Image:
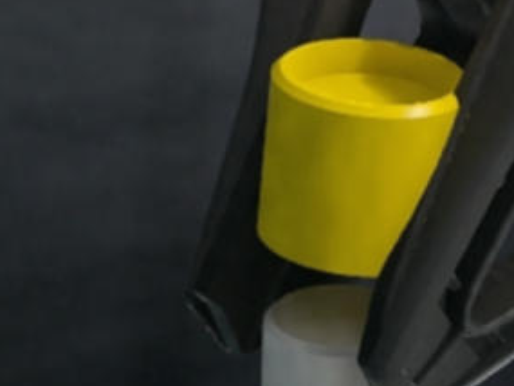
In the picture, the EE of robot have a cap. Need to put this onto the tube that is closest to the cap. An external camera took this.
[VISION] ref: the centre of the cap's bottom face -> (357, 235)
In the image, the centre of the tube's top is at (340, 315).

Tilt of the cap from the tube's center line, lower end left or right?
left

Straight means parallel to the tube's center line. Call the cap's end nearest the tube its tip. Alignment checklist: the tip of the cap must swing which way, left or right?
right

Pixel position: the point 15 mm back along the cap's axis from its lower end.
(368, 127)

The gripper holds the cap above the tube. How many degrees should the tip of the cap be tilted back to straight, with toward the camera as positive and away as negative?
-3°

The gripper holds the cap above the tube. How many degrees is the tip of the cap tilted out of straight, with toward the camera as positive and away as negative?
+3°

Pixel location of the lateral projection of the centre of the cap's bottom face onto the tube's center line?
(342, 243)

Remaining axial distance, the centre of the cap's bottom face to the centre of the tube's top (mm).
10.2 mm

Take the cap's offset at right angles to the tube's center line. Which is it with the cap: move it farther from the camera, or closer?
Move it closer to the camera, 2.3 mm.

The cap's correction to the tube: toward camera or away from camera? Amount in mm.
Toward camera, 2.3 mm.

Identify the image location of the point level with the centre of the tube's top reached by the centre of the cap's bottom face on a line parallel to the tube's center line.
(355, 307)

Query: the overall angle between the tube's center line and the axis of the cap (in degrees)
5
